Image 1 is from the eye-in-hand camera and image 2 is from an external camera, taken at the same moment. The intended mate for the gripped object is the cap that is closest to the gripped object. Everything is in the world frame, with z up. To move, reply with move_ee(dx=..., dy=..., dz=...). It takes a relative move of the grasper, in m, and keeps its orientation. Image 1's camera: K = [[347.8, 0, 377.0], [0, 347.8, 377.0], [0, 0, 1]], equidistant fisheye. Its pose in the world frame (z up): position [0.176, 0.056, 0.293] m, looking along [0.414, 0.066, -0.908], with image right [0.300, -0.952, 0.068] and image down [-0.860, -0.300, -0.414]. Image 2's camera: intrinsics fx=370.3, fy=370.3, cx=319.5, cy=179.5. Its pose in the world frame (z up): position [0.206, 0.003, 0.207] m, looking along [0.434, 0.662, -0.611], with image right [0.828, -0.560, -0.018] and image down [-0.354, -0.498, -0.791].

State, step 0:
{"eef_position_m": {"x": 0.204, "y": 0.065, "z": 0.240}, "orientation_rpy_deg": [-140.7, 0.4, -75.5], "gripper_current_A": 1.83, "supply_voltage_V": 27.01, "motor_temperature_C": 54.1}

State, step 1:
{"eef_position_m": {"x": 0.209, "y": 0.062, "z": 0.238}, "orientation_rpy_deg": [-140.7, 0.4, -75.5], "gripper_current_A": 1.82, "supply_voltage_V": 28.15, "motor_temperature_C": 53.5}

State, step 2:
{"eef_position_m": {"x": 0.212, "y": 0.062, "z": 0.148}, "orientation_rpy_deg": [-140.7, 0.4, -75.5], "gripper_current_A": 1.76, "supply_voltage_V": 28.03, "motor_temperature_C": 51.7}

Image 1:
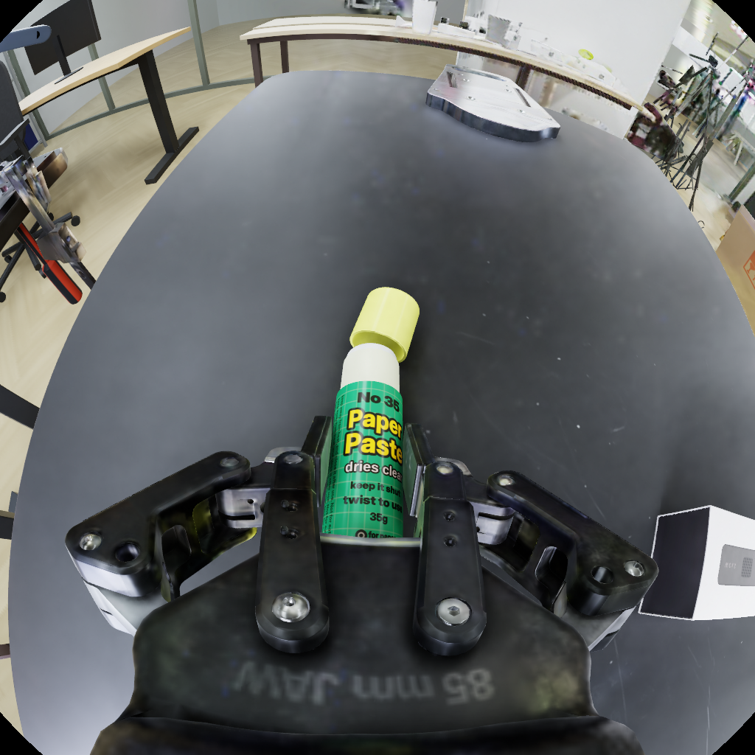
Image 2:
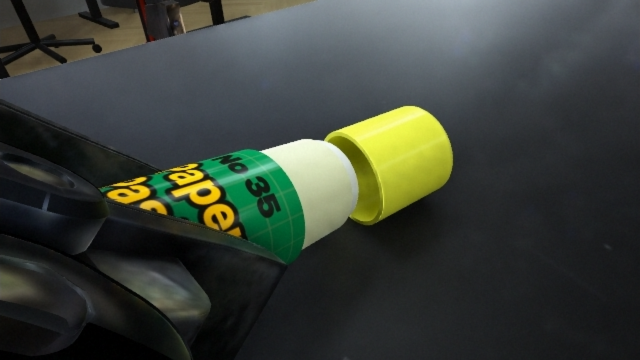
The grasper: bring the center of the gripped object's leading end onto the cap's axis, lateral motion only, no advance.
move_ee(dx=0.000, dy=-0.001, dz=-0.003)

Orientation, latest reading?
[-140.7, 0.4, -75.5]

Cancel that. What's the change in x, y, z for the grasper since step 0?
{"x": 0.008, "y": -0.003, "z": -0.092}
